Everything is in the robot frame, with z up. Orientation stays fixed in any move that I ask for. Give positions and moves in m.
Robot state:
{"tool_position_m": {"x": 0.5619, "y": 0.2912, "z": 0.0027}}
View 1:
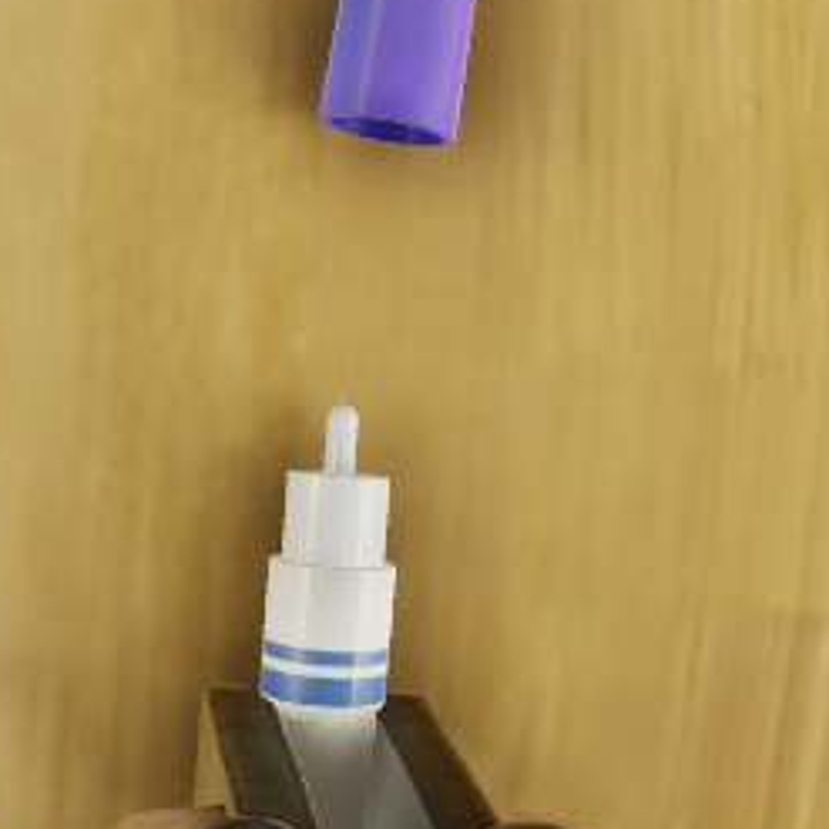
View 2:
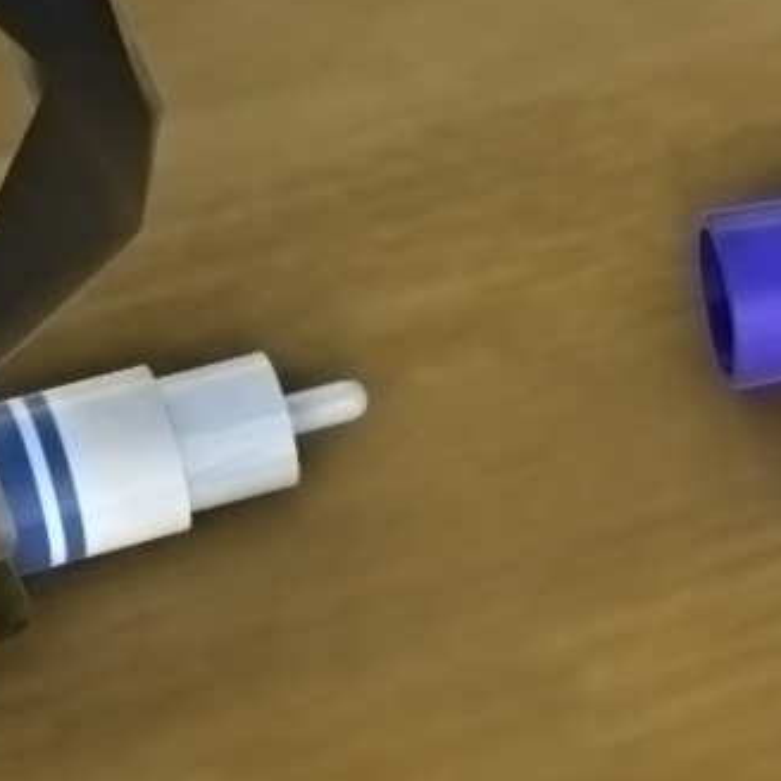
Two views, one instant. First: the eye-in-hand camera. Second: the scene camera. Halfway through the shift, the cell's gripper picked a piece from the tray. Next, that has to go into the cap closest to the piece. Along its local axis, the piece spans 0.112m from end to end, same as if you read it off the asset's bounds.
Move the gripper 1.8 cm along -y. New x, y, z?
{"x": 0.5619, "y": 0.2732, "z": 0.0027}
